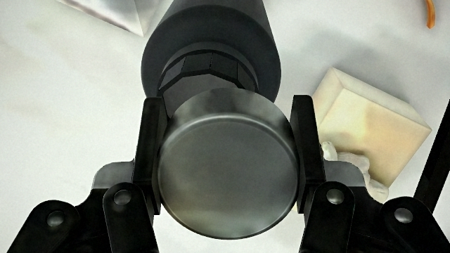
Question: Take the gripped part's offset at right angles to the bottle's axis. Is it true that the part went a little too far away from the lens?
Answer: Yes

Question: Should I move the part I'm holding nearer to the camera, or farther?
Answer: I should move it nearer.

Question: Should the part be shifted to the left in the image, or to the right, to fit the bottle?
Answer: It should be shifted to the left.

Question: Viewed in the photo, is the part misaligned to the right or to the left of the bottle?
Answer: Right

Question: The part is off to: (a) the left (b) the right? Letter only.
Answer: b
